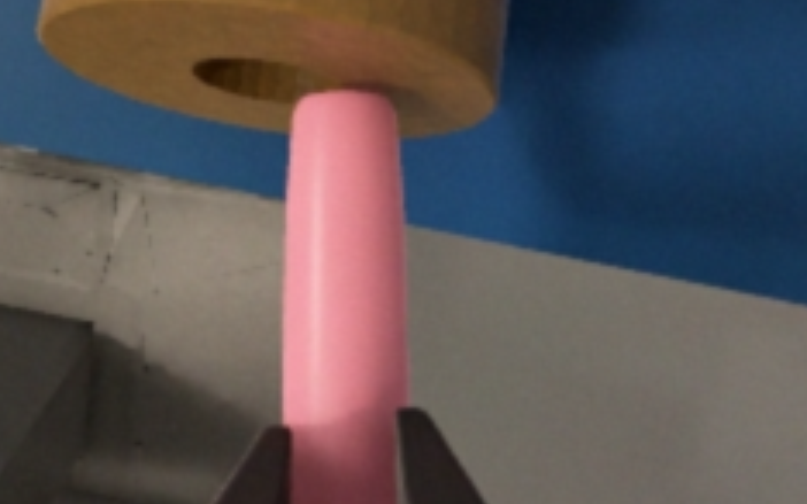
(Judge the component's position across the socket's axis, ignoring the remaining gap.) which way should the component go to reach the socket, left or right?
left
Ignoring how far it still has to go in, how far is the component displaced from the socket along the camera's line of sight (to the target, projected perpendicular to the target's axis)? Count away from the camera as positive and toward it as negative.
-6.2 mm
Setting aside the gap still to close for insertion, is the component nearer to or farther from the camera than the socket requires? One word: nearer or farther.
nearer
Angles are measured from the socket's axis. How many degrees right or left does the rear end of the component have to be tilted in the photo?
8.0° left.
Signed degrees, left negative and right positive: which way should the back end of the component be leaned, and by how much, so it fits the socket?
-8.0°
